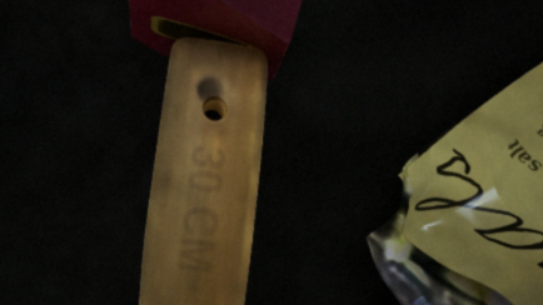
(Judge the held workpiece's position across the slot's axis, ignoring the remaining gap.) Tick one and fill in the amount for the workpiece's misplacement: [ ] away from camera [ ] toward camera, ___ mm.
Toward camera, 2.0 mm
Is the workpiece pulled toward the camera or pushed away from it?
pulled
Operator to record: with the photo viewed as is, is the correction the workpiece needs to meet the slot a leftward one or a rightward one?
Leftward
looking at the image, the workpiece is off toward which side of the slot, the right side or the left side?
the right side
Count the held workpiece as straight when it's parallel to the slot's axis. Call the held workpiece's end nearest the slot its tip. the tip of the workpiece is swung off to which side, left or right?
left
